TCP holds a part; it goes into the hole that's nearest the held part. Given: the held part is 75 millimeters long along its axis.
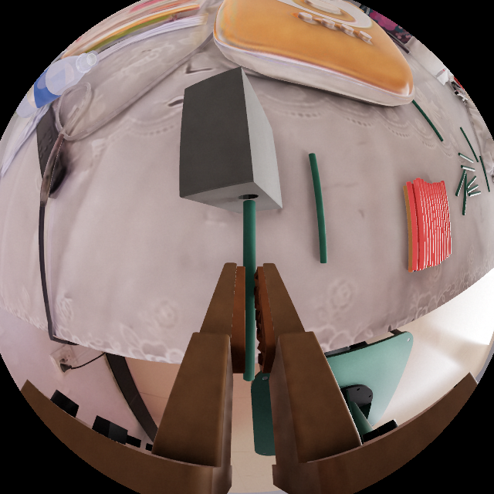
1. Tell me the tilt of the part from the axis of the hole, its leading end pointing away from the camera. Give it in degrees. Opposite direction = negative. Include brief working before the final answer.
Leading end at (249, 201)
50 mm back along its center line: (249, 328)
If it were straight, that would be at (258, 322)
The difference has a component of 6.3 px closer to the camera
At about 1.05 px/mm, that's 6.3 / 1.05 = 6.0 mm
Its tail end leans asin(6.0 / 50) = 7° that way, so its leading end points farther from the camera
Answer: 7

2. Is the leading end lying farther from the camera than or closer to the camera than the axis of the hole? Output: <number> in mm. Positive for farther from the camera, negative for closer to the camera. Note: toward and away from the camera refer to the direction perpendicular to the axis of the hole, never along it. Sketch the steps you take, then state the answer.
Leading end at (249, 201), hole at (247, 196)
Gap along the axis ≈ 1.9 mm
Pushed straight in, it lands at (248, 196)
Its miss has a component of 0.0 px closer to the camera
Scale that way ≈ 0.58 px/mm
Offset = 0.0 / 0.58 = 0.0 mm
Answer: 0.0

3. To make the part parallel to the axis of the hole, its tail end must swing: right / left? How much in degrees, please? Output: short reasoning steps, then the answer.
Leading end at (249, 201)
50 mm back along its center line: (249, 328)
If it were straight, that would be at (258, 322)
The difference has a component of 9.7 px left
At about 2.46 px/mm, that's 9.7 / 2.46 = 3.9 mm
Its tail end leans asin(3.9 / 50) = 4° that way, so its leading end points right
Answer: 4° right
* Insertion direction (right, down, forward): [-0.08, -1.00, -0.03]
